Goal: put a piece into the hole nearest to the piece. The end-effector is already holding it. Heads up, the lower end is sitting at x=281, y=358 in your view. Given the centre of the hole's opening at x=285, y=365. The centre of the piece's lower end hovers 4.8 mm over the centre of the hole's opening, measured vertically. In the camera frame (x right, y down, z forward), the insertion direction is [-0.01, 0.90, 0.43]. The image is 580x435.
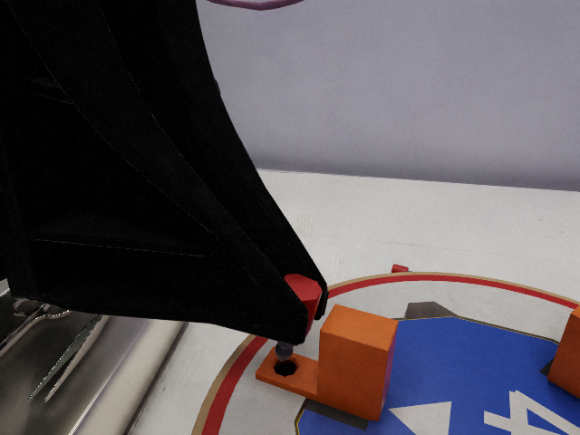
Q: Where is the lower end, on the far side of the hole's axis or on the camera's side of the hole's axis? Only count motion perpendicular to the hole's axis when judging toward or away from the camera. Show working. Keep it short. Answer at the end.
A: Lower end at x=281, y=358, hole at x=285, y=365
Gap along the axis ≈ 4.8 mm
Pushed straight in, it lands at x=281, y=369
Its miss has a component of 4.0 px towards the camera
Scale that way ≈ 2.23 px/mm
Offset = 4.0 / 2.23 = 1.8 mm
Answer: Camera's side
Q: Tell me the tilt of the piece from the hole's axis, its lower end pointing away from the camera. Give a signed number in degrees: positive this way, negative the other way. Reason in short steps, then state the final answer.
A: If it were straight, the piece would be seen about 46° from end-on
It's seen about 42° from end-on
Its tail end leans 46 - 42 = 4° towards the camera, so its lower end points away from the camera
Answer: +4
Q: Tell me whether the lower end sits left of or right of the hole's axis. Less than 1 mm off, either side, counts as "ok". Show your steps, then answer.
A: Lower end at x=281, y=358, hole at x=285, y=365
Gap along the axis ≈ 4.8 mm
Pushed straight in, it lands at x=281, y=369
Its miss has a component of 3.8 px left
Scale that way ≈ 2.96 px/mm
Offset = 3.8 / 2.96 = 1.3 mm
Answer: Left
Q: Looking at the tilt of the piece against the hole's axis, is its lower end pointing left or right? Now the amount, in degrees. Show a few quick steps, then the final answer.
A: Lower end at x=281, y=358
30 mm back along its center line: x=300, y=290
If it were straight, that would be at x=281, y=283
The difference has a component of 18.8 px right
At about 3.35 px/mm, that's 18.8 / 3.35 = 5.6 mm
Its tail end leans asin(5.6 / 30) = 11° that way, so its lower end points left
Answer: Left, 11°
